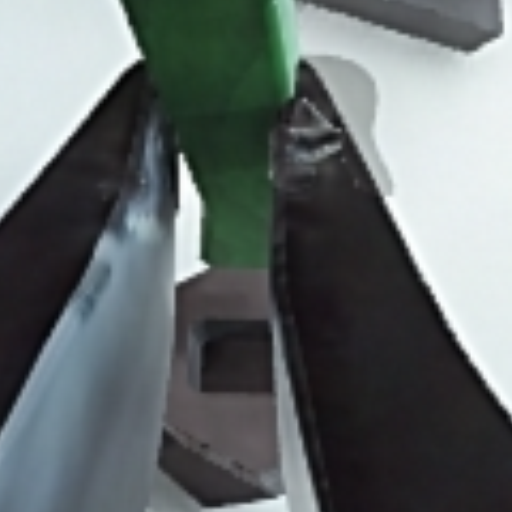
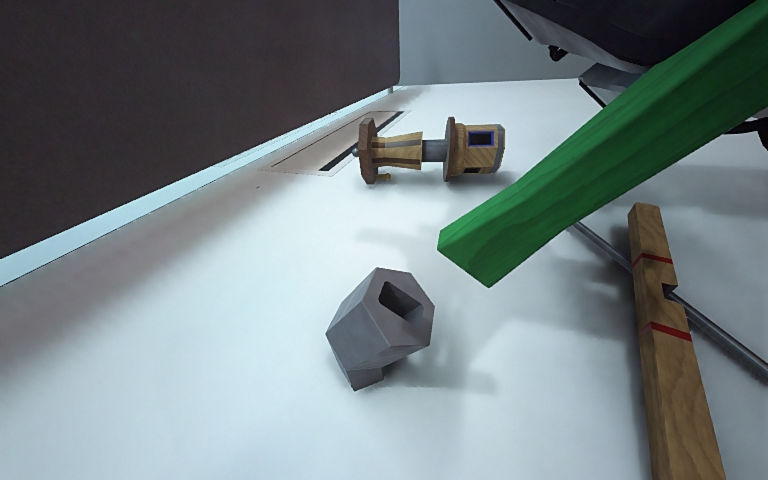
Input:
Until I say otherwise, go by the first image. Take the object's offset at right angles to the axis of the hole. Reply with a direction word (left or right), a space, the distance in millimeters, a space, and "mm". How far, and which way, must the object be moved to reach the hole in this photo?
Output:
left 4.1 mm

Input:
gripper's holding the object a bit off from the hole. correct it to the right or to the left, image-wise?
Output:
to the left

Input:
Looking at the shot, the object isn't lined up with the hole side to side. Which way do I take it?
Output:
Left

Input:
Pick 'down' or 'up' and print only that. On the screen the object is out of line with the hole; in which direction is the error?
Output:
up

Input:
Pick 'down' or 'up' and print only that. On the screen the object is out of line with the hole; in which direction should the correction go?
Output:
down

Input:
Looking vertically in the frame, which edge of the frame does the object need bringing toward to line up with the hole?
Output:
The bottom edge
